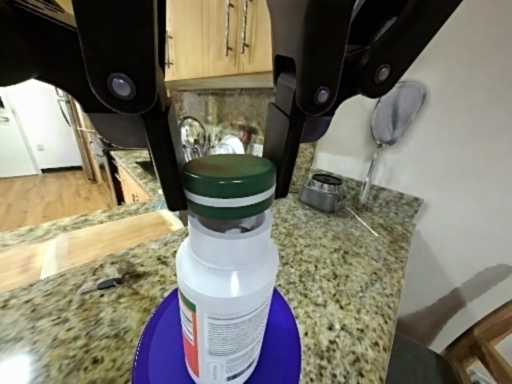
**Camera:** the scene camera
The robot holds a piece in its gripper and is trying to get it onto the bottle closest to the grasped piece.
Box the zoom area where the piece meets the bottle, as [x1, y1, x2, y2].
[160, 130, 330, 300]
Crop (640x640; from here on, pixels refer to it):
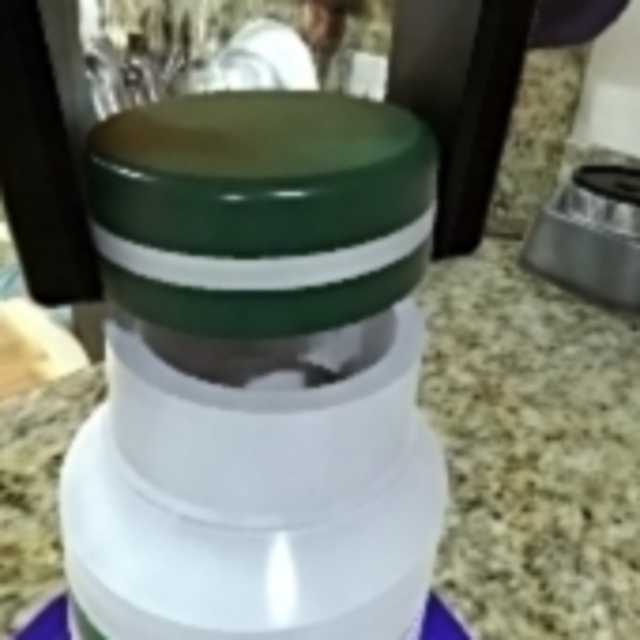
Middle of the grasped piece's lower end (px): [268, 248]
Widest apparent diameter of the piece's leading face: 333 px
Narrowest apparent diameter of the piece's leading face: 149 px
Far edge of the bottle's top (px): [274, 244]
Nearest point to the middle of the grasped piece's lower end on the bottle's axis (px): [274, 254]
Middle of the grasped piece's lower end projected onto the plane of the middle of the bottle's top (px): [265, 303]
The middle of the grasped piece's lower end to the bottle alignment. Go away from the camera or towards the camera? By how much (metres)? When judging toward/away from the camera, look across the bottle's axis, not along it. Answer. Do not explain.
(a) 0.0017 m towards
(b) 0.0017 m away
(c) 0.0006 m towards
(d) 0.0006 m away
a
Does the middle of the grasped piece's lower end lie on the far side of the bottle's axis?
Yes
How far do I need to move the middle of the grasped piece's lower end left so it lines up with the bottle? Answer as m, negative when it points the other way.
-0.0007
